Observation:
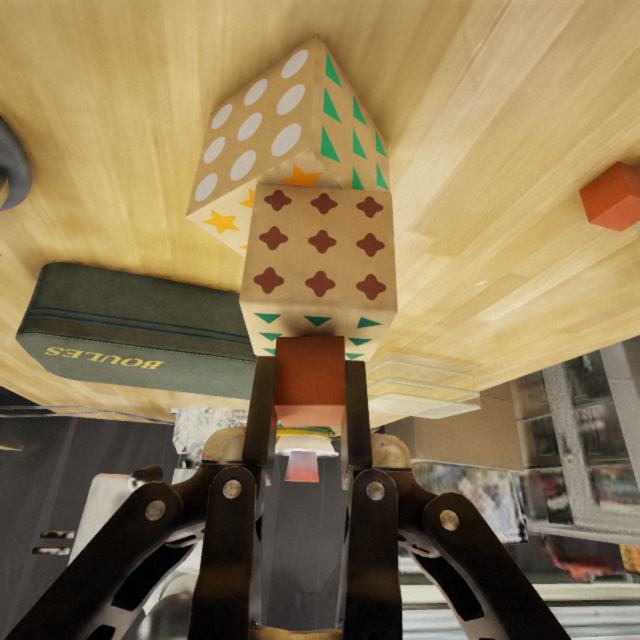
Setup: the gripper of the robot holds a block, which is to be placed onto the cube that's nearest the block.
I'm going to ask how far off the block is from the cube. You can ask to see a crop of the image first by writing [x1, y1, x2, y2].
[110, 230, 400, 520]
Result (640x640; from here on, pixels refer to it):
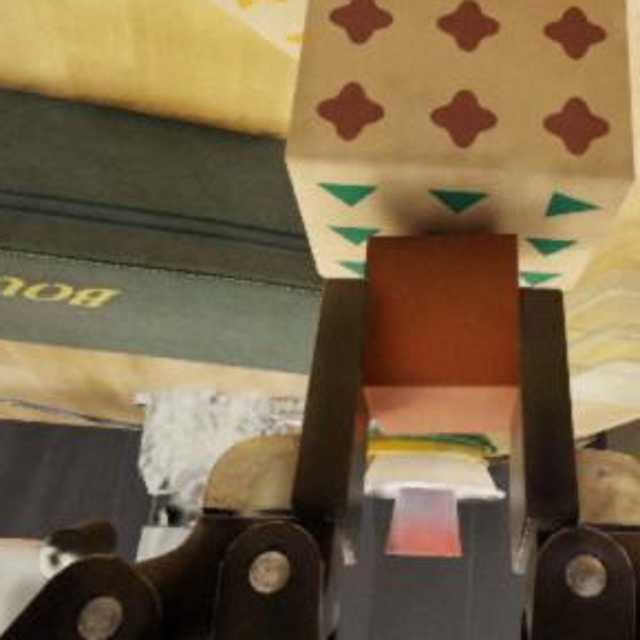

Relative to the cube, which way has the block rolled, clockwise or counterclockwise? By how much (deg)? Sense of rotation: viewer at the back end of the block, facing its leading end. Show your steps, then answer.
Across its leading end, its midline runs from [379, 269] to [519, 267]
Matched to the cube, that would run from [378, 265] to [518, 271]
So it's rolled about 8° counterclockwise
So: 8° counterclockwise

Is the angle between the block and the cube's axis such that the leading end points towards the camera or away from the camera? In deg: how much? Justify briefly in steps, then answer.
Leading end at [448, 268]
20 mm back along its center line: [445, 379]
If it were straight, that would be at [442, 382]
The difference has a component of 2.9 px towards the camera
At about 1.32 px/mm, that's 2.9 / 1.32 = 2.2 mm
Its back end leans asin(2.2 / 20) = 6° that way, so its leading end points away from the camera
So: 6° away

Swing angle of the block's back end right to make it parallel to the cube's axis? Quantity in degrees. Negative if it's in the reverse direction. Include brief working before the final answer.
Leading end at [448, 268]
20 mm back along its center line: [445, 379]
If it were straight, that would be at [442, 382]
The difference has a component of 2.2 px right
At about 6.09 px/mm, that's 2.2 / 6.09 = 0.4 mm
Its back end leans asin(0.4 / 20) = 1° that way, so its leading end points left
So: -1

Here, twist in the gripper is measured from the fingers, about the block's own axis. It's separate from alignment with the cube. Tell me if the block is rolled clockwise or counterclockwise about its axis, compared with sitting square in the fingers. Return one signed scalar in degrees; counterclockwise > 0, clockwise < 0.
6

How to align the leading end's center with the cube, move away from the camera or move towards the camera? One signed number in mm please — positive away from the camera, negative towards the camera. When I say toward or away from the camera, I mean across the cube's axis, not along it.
1.4

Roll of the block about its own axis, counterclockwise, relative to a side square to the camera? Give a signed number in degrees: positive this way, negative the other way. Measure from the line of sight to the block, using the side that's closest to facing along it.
6

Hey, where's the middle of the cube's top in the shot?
[452, 239]

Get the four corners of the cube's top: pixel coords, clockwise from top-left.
[282, 162], [636, 185], [573, 294], [318, 279]

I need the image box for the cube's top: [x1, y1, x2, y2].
[282, 162, 636, 294]

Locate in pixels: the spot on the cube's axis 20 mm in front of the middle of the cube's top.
[446, 349]

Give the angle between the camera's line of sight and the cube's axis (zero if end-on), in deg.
68

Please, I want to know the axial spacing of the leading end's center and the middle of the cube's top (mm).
6.0

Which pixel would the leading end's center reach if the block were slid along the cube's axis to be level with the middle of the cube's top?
[450, 236]

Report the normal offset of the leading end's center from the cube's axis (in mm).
1.5
